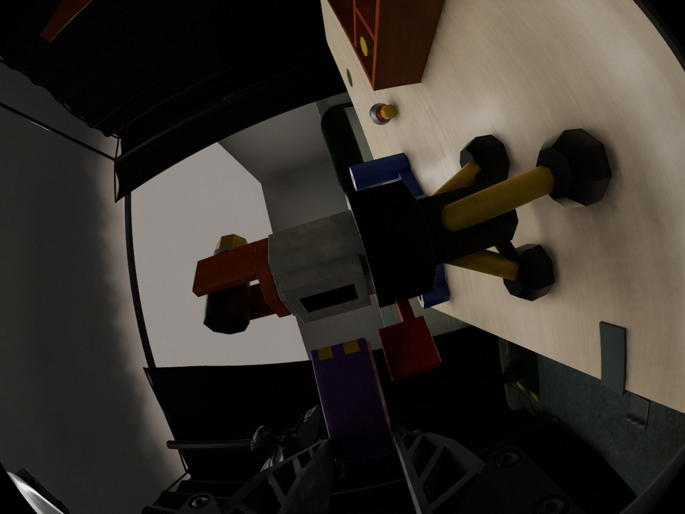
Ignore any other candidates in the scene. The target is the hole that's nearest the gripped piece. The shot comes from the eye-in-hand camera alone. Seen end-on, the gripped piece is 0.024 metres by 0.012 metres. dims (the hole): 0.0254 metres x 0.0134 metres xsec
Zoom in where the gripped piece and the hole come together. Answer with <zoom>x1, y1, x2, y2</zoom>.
<zoom>210, 214, 510, 514</zoom>
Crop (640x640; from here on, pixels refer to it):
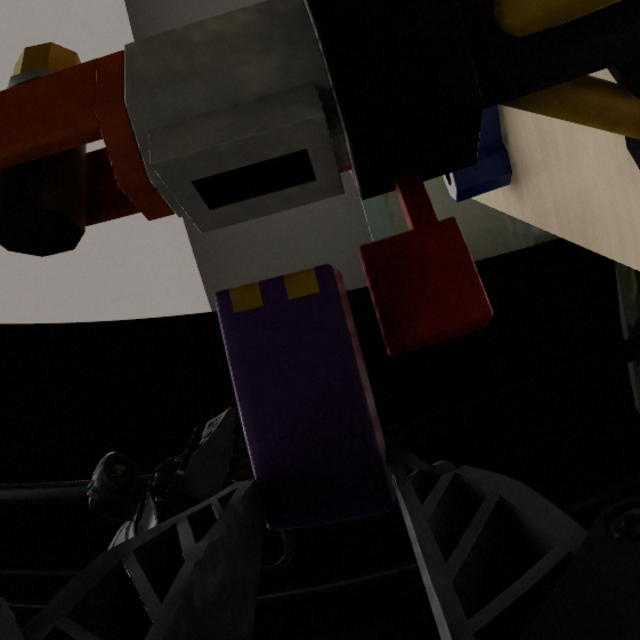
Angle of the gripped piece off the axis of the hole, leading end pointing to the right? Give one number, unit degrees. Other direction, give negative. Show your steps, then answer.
Leading end at (277, 279)
30 mm back along its center line: (312, 426)
If it were straight, that would be at (309, 426)
The difference has a component of 2.9 px to the right
At about 5.45 px/mm, that's 2.9 / 5.45 = 0.5 mm
Its rear end leans asin(0.5 / 30) = 1° that way, so its leading end points to the left
Final answer: -1
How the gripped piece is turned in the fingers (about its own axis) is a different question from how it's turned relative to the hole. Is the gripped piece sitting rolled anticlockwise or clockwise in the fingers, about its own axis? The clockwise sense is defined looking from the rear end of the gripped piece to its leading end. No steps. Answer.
anticlockwise
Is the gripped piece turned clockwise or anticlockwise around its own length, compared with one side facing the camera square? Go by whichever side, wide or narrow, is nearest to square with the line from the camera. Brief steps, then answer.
Across its leading end, its midline runs from (221, 293) to (336, 264)
Square to the camera, that would run from (218, 292) to (336, 266)
So it's rolled about 13° anticlockwise
Final answer: anticlockwise
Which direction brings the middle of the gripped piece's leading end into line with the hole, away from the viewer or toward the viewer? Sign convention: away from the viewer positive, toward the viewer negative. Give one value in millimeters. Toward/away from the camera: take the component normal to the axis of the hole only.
-1.9
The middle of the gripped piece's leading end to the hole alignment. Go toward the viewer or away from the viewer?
toward
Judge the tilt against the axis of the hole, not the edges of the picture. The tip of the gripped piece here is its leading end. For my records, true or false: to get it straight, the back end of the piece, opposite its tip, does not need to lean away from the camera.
True
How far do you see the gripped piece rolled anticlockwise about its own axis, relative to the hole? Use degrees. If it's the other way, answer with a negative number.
5
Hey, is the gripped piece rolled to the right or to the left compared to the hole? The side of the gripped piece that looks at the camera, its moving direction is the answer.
left
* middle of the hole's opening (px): (255, 181)
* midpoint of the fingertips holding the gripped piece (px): (326, 471)
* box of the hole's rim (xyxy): [189, 148, 317, 210]
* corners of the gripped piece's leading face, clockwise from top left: (211, 291), (331, 261), (340, 267), (231, 295)
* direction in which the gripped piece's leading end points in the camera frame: [-0.22, -0.88, 0.43]
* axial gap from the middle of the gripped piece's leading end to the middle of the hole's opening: 22.7 mm
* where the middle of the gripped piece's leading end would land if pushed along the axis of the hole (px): (258, 185)
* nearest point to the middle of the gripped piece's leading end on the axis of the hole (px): (275, 276)
